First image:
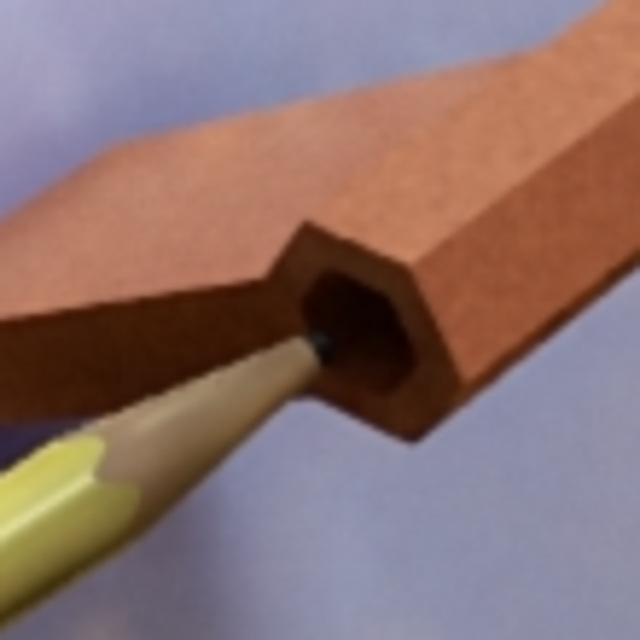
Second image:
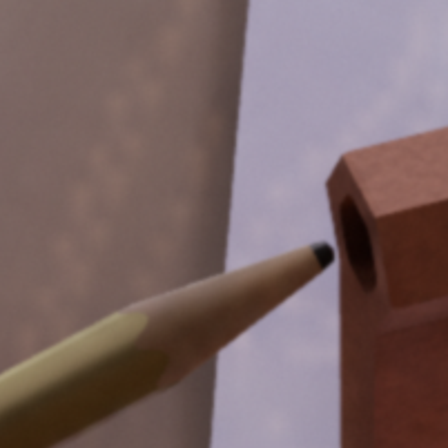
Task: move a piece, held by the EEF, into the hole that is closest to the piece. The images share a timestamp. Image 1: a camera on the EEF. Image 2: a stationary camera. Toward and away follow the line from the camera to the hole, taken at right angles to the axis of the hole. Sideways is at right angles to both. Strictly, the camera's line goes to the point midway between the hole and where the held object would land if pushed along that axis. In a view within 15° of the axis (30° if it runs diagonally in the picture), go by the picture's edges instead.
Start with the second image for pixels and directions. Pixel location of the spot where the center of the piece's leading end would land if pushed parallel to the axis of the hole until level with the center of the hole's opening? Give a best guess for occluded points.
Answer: (355, 242)
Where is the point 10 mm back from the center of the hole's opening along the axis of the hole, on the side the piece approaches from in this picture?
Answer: (238, 275)
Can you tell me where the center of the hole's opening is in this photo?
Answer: (358, 245)
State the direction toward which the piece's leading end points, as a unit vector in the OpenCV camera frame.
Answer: [0.88, -0.47, 0.01]
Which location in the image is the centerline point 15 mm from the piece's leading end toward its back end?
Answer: (165, 338)
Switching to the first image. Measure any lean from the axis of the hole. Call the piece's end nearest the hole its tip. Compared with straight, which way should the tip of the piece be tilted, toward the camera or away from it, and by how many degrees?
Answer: Away from the camera, 18°
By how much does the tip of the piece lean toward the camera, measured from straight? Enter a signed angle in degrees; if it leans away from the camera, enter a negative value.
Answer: 18°
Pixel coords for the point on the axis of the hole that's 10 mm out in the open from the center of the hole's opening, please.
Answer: (245, 417)
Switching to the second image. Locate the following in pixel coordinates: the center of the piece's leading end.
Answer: (333, 248)
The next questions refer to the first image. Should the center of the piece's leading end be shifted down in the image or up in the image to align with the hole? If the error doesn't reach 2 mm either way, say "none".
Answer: none
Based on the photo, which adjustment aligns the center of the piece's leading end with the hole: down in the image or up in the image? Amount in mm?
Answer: 0.6 mm down
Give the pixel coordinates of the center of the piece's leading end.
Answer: (330, 340)
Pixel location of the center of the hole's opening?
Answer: (357, 333)
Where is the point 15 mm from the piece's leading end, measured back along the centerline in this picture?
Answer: (120, 476)
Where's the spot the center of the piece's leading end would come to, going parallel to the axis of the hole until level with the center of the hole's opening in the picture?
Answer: (350, 325)
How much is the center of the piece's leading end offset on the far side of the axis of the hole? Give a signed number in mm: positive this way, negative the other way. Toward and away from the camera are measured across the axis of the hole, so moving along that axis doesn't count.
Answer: 0.0
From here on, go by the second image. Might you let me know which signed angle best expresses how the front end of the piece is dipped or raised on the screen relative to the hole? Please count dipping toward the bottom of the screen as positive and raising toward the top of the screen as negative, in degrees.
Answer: -14°
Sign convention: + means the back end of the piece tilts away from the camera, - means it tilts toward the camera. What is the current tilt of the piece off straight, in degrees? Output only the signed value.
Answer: +11
